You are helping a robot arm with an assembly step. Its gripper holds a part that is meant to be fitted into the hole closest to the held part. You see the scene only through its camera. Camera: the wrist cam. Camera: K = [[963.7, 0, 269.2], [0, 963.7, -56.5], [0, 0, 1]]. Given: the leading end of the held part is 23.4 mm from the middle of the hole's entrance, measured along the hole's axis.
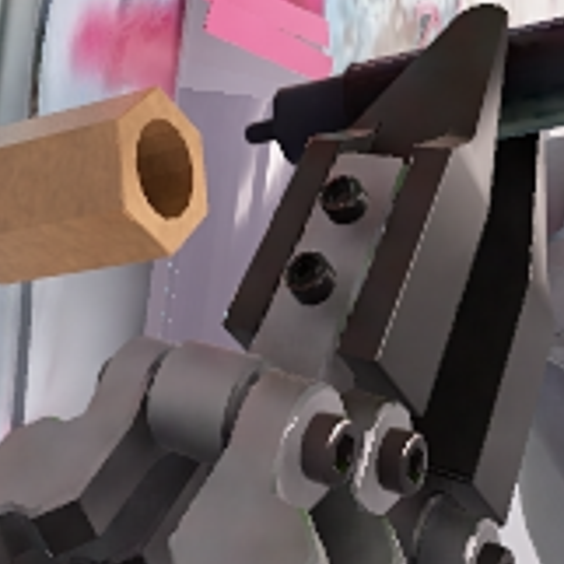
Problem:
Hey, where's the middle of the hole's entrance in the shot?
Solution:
[165, 168]
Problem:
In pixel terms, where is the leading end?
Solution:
[245, 135]
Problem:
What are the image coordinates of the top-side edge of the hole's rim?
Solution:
[156, 117]
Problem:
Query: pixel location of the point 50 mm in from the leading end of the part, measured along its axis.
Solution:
[546, 74]
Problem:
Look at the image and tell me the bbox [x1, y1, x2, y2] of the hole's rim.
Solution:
[136, 118, 193, 218]
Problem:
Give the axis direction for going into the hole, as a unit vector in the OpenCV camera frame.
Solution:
[-0.87, 0.27, 0.41]
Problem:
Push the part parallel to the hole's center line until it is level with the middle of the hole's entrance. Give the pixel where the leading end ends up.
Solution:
[130, 161]
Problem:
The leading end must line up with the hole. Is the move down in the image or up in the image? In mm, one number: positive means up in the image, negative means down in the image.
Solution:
-2.4
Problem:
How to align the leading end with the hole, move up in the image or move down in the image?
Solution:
Down
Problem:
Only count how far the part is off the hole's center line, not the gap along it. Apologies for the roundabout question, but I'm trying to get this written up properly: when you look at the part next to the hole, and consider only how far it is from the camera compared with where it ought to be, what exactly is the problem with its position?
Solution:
It's too close to the camera
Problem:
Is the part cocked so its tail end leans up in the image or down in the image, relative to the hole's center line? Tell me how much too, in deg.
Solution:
Down, 1.0°
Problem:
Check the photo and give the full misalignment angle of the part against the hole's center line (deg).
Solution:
1.0°
